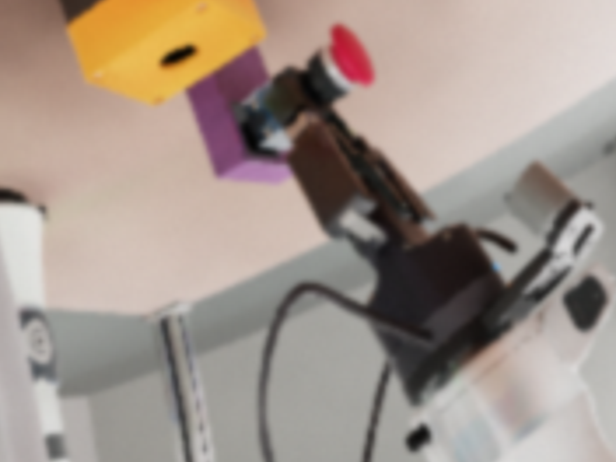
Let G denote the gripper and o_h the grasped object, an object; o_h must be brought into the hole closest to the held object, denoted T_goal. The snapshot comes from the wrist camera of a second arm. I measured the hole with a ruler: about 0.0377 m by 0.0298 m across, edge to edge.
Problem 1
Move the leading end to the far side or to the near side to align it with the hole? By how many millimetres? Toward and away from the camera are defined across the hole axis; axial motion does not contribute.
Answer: Hard to tell from this view: somewhere between 15.0 mm to the near side and 7.0 mm to the far side. I'd look again from closer, or from another side.
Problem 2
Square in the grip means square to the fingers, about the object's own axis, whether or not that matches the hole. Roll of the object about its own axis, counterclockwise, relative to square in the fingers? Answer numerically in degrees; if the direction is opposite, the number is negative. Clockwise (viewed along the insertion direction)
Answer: +2
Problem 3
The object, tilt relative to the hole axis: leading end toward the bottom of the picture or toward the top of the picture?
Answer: down
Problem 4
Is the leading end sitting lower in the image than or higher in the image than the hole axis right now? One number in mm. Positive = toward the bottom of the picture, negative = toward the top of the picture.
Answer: +1.5
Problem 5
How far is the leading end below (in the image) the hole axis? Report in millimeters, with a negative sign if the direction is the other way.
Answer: +1.5
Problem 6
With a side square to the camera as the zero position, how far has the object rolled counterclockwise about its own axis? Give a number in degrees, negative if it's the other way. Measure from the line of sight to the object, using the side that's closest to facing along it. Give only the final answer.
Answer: -21
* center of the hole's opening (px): (255, 130)
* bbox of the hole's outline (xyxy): [232, 104, 278, 155]
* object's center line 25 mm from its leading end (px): (291, 105)
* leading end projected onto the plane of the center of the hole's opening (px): (259, 130)
